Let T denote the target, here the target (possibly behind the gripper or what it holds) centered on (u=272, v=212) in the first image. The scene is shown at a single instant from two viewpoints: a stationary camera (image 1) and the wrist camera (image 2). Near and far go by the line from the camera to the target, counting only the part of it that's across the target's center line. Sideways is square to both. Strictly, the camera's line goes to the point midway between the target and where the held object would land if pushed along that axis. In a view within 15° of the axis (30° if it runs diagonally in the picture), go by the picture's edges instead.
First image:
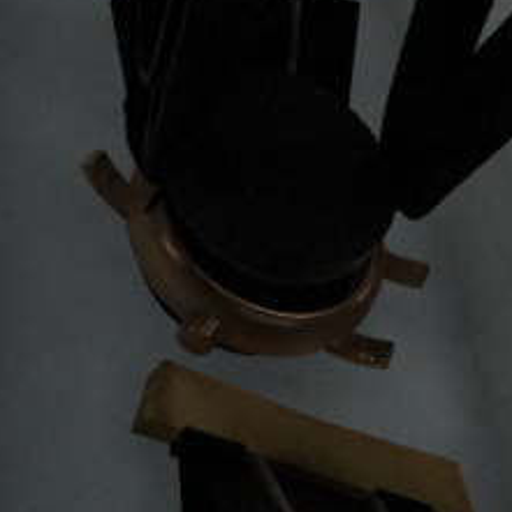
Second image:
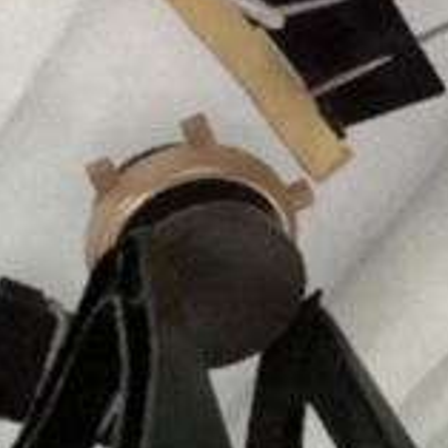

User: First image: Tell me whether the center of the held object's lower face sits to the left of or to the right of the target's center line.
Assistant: Left
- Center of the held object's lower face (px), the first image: x=271, y=187
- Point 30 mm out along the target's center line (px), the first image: x=370, y=82
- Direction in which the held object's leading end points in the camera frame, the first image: [-0.41, 0.47, 0.78]
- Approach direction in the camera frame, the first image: [-0.42, 0.46, 0.78]
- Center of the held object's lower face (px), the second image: x=208, y=278
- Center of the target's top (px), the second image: x=200, y=257
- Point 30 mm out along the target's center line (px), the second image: x=248, y=359
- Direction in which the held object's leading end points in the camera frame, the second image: [-0.30, -0.54, 0.79]
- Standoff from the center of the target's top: 4.0 mm
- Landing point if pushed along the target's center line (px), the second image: x=203, y=266
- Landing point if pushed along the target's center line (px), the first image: x=260, y=203
